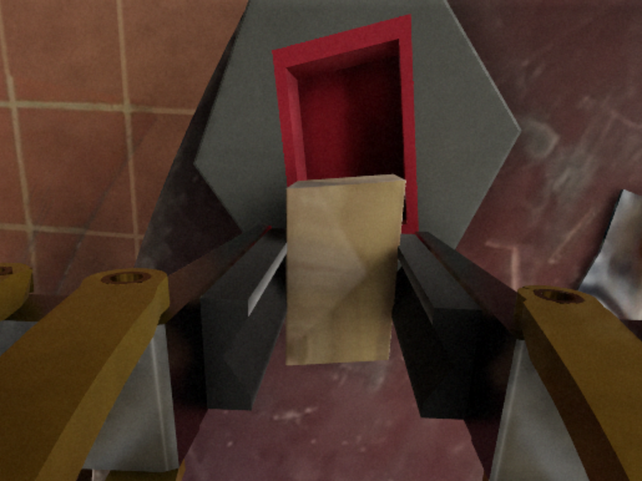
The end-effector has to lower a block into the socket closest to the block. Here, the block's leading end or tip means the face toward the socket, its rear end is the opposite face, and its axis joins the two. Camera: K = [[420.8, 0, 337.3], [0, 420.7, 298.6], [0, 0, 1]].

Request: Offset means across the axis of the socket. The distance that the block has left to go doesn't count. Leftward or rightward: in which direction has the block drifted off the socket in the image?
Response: Leftward
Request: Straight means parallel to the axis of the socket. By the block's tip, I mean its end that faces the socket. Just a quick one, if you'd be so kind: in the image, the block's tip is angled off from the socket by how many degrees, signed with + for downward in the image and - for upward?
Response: -4°
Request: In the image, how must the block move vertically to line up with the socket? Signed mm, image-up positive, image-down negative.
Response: +34 mm
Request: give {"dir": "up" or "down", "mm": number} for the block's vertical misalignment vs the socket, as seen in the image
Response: {"dir": "down", "mm": 34}
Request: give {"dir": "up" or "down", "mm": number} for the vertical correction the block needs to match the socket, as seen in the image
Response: {"dir": "up", "mm": 34}
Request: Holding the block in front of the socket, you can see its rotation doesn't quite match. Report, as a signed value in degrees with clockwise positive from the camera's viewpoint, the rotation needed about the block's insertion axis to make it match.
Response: -8 degrees
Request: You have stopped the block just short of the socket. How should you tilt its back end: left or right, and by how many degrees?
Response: Left, 6°
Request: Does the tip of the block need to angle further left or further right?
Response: Further right
